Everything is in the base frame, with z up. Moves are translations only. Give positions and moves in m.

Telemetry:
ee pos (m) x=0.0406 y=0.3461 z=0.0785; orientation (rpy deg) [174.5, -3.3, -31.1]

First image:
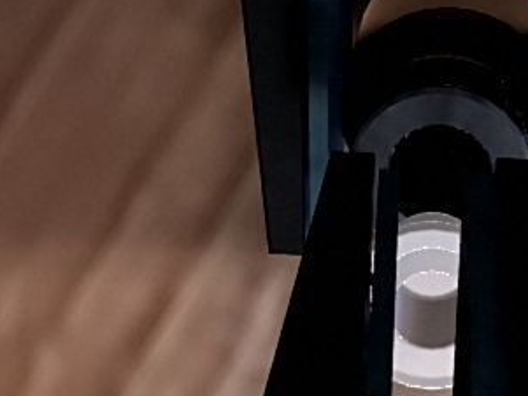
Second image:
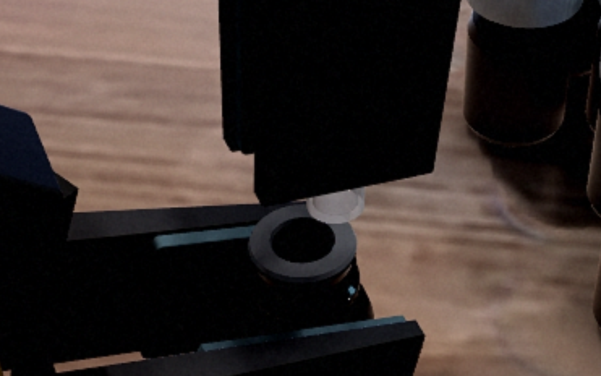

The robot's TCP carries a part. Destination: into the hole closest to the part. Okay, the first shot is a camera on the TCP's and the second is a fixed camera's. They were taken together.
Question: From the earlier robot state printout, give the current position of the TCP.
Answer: x=0.0406 y=0.3461 z=0.0785
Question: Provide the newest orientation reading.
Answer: [174.5, -3.3, -31.1]
